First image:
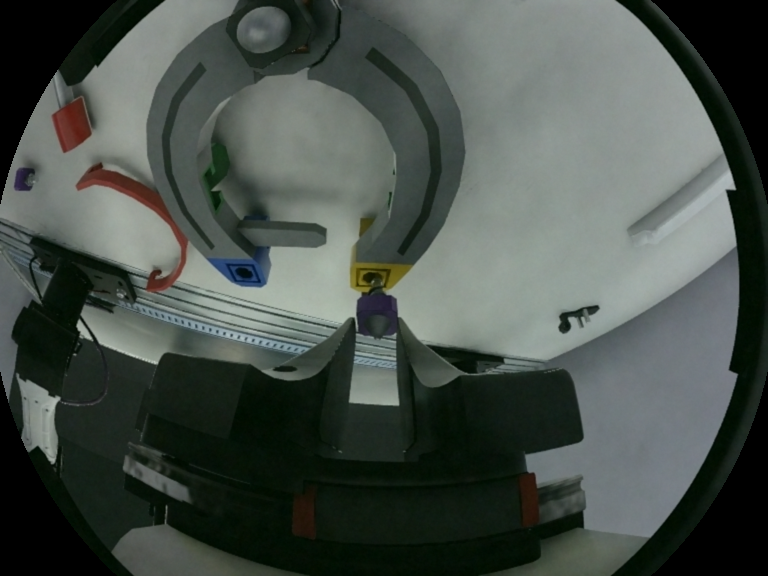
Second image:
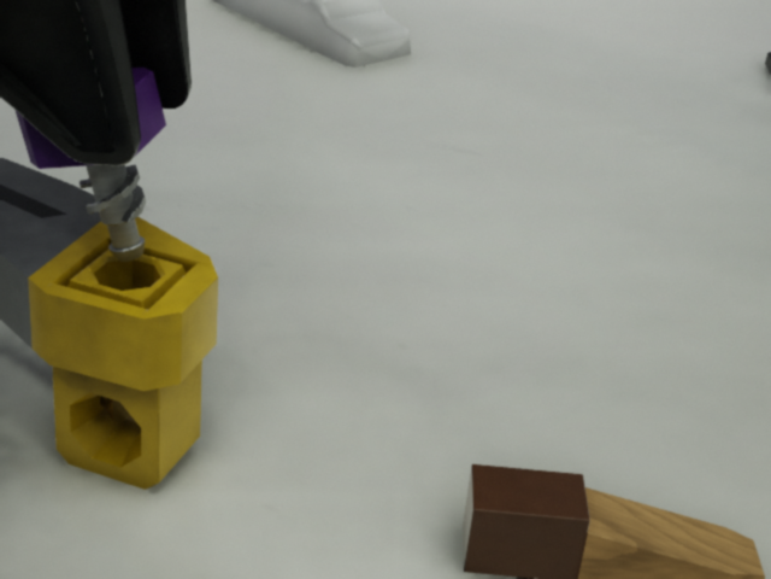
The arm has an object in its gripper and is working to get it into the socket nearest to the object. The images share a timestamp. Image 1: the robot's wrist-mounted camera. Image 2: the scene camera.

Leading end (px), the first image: [376, 280]
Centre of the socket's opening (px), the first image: [372, 278]
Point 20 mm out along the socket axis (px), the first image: [372, 307]
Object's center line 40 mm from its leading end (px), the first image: [377, 333]
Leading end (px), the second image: [130, 256]
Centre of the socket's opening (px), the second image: [127, 271]
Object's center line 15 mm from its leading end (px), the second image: [110, 185]
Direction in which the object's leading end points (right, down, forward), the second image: [0.15, 0.88, 0.45]
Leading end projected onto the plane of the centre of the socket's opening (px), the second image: [130, 264]
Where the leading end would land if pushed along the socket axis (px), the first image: [376, 278]
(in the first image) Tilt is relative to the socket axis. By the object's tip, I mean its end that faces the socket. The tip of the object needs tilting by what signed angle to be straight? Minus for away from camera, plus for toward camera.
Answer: +14°
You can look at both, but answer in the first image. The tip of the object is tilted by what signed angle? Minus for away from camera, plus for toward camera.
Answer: -14°
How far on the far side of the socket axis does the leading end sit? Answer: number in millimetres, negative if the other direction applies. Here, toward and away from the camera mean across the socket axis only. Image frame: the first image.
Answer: -0.6
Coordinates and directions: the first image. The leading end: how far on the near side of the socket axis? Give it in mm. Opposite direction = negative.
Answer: +0.6
